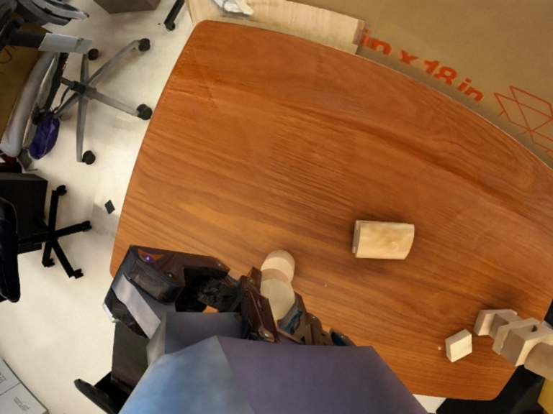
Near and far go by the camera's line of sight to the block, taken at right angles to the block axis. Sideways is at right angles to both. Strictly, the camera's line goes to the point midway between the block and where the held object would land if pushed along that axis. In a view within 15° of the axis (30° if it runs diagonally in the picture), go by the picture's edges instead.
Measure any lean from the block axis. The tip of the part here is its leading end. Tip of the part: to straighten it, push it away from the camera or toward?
Toward
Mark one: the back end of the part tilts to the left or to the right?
right
